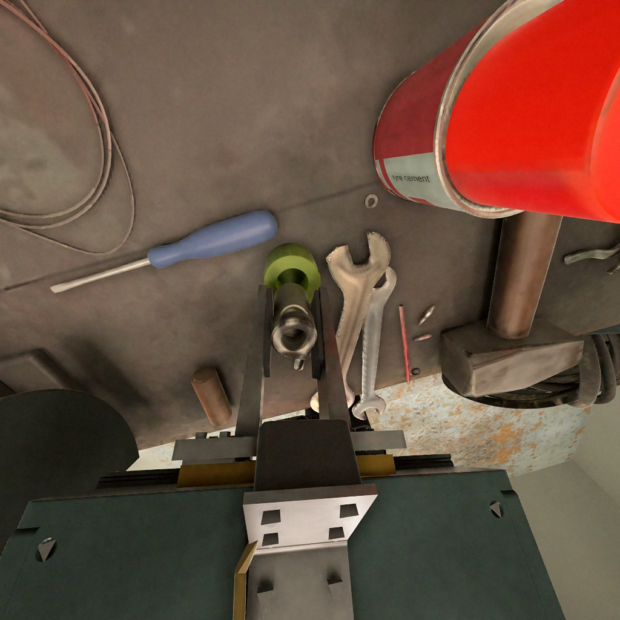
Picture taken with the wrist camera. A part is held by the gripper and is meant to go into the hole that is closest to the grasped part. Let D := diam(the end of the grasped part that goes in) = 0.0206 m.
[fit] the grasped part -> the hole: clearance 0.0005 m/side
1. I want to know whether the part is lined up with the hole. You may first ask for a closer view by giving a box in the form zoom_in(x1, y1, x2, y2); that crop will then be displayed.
zoom_in(240, 250, 360, 370)
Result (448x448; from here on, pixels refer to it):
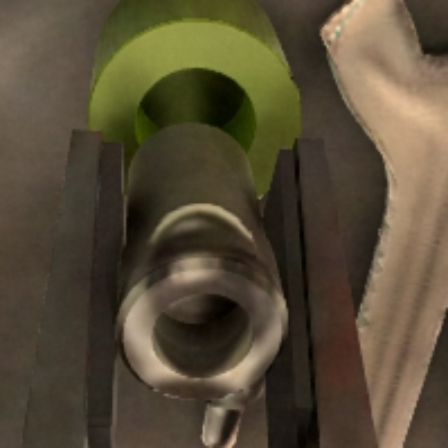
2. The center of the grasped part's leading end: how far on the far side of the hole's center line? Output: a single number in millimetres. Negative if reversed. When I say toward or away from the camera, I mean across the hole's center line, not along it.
3.3
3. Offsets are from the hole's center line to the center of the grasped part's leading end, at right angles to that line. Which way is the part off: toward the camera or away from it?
Away from the camera, 3.3 mm.
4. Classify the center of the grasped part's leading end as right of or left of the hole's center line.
left
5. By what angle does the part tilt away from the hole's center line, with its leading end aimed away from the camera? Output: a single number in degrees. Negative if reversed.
0.6
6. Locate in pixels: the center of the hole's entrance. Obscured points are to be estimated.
[196, 125]
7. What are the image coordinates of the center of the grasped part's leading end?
[190, 179]
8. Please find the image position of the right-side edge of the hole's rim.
[256, 119]
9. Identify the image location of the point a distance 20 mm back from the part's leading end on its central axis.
[196, 239]
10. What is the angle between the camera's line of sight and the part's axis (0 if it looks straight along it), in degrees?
26.0
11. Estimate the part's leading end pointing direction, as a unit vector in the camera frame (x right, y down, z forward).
[-0.11, -0.48, 0.87]
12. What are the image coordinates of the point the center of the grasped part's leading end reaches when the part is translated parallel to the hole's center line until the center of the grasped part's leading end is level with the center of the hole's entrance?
[187, 143]
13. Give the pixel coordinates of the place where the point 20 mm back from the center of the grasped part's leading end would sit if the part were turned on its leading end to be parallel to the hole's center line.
[195, 240]
